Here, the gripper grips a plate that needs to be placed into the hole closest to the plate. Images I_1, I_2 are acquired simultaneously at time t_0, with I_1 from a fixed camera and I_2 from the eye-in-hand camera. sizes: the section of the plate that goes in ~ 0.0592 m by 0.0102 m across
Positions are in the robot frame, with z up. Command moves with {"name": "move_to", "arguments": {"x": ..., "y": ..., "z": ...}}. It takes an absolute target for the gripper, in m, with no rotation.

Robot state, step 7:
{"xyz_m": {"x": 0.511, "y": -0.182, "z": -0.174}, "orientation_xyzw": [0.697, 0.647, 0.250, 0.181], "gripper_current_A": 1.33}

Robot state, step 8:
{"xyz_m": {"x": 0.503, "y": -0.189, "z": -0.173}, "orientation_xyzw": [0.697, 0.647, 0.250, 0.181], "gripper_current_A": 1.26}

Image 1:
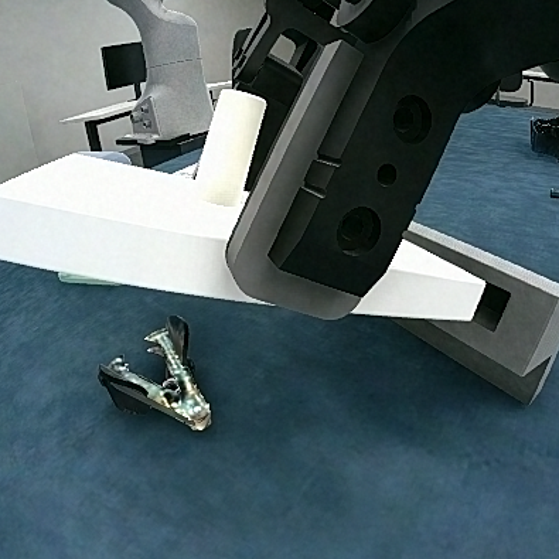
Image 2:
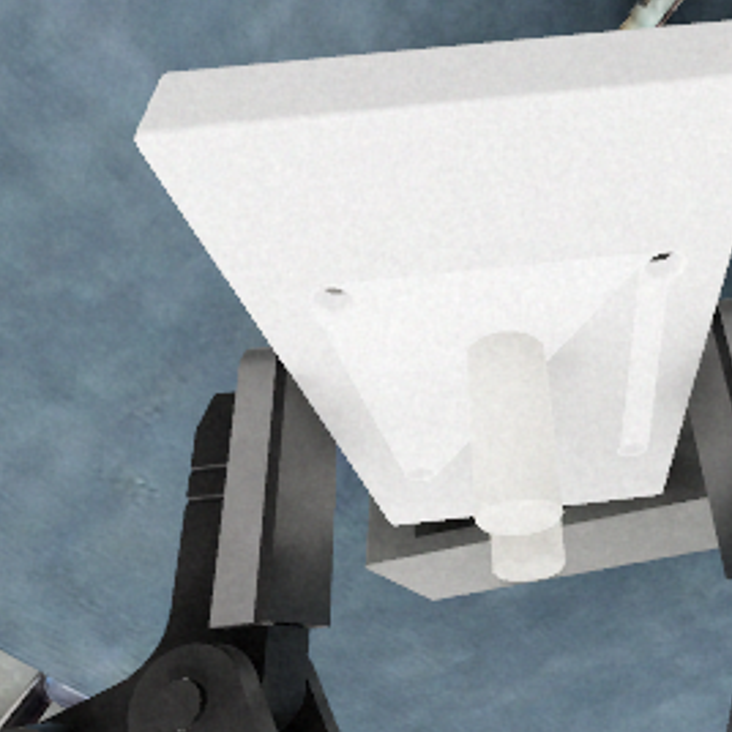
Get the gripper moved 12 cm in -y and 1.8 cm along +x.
{"name": "move_to", "arguments": {"x": 0.521, "y": -0.309, "z": -0.173}}
